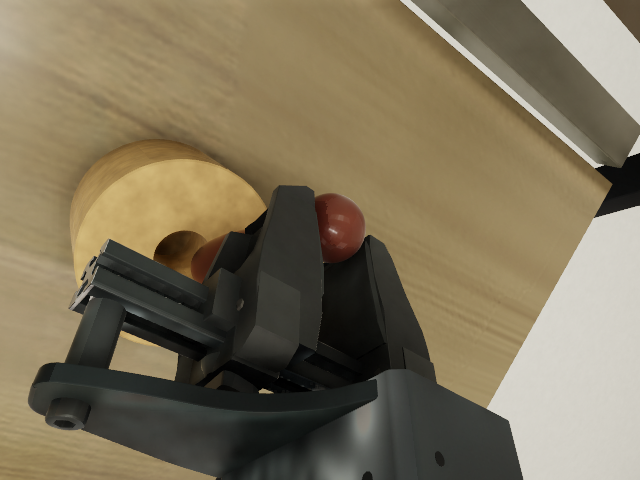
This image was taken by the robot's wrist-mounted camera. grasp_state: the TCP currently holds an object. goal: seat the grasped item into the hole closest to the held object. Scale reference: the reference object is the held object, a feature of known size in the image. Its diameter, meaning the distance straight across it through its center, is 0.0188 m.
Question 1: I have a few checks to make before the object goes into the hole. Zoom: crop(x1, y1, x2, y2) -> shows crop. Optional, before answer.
crop(120, 160, 310, 350)
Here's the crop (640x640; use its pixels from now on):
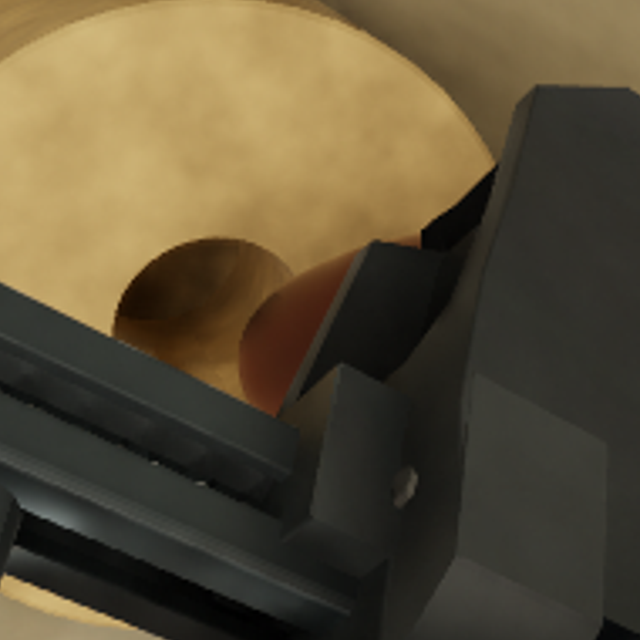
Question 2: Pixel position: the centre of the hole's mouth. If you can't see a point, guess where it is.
(213, 331)
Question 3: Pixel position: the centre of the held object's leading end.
(308, 367)
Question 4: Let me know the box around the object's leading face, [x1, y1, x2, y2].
[233, 288, 378, 448]
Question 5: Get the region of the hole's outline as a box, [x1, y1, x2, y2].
[111, 237, 310, 422]
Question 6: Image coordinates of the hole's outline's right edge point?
(309, 316)
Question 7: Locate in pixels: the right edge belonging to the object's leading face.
(377, 358)
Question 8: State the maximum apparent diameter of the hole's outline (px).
202
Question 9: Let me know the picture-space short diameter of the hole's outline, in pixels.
180
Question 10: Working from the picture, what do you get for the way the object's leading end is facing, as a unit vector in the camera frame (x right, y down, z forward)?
[-0.64, 0.21, 0.74]
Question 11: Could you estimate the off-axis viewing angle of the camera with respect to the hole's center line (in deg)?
23
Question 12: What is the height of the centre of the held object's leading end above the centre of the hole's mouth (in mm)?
6.4
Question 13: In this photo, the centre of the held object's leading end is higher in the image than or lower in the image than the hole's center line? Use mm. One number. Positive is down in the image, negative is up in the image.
3.1
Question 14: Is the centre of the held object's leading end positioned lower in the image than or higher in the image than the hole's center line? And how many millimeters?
3.1 mm lower
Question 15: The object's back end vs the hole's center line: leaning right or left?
right
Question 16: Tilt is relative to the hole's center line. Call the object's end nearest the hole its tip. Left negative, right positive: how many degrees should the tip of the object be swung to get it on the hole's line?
18°
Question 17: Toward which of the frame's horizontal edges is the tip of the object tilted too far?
Toward the bottom edge
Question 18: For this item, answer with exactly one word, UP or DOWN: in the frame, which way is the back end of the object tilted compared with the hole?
UP
